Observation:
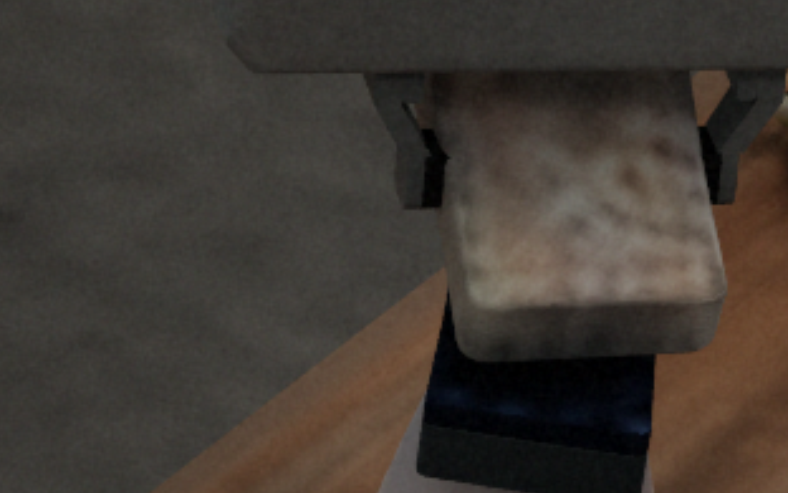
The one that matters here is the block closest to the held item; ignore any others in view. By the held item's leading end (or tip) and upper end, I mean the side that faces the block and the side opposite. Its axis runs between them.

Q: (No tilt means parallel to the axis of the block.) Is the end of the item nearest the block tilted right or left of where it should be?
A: left
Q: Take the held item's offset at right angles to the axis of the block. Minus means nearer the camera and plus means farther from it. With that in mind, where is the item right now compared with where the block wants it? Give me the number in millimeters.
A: +18.0 mm
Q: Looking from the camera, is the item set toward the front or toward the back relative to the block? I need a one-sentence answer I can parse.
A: It is set toward the back.
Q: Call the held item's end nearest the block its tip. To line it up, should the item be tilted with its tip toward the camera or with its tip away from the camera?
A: Tilt it 14° with its tip toward the camera.
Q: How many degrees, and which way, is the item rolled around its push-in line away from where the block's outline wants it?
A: 14° counterclockwise.
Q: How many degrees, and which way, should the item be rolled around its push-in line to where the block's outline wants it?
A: 14° clockwise.
